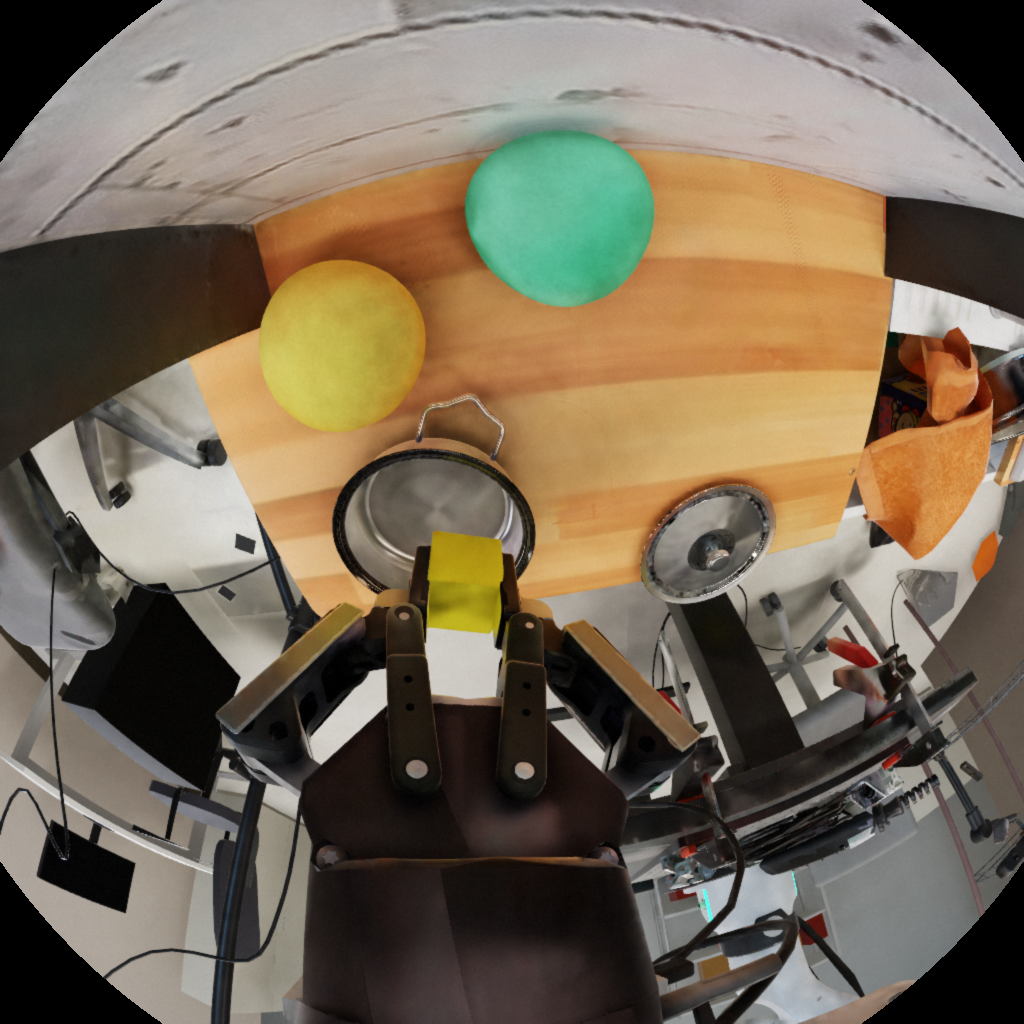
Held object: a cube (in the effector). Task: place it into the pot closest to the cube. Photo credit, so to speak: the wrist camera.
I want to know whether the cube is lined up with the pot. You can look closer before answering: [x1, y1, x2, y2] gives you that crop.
[170, 220, 680, 730]
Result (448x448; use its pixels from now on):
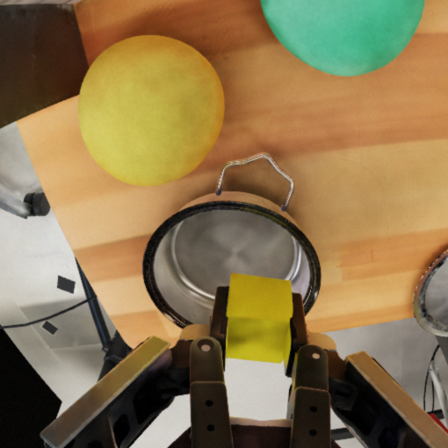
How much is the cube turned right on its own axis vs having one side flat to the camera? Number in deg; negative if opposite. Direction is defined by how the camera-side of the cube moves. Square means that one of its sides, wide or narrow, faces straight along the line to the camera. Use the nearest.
7
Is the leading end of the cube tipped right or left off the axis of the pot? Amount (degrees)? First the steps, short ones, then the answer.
Leading end at (257, 297)
20 mm back along its center line: (256, 327)
If it were straight, that would be at (256, 326)
The difference has a component of 0.1 px right
At about 2.16 px/mm, that's 0.1 / 2.16 = 0.0 mm
Its rear end leans asin(0.0 / 20) = 0° that way
Answer: 0 deg
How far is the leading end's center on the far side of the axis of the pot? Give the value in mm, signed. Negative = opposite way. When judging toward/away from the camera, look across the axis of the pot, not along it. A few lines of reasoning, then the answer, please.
Leading end at (257, 297), pot at (230, 283)
Gap along the axis ≈ 18.8 mm
Pushed straight in, it lands at (257, 274)
Its miss has a component of 10.6 px towards the camera
Scale that way ≈ 1.42 px/mm
Offset = 10.6 / 1.42 = 7.5 mm
Answer: -7.5
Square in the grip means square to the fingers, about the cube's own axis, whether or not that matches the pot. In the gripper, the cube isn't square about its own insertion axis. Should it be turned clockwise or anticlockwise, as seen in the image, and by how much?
anticlockwise, 3°
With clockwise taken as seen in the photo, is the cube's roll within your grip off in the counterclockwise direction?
No
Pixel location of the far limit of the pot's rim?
(227, 341)
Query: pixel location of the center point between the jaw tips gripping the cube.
(256, 307)
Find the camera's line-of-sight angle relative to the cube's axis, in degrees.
43
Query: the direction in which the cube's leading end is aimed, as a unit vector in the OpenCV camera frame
[-0.07, -0.59, 0.80]
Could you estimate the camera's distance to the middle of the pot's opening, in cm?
20.8 cm
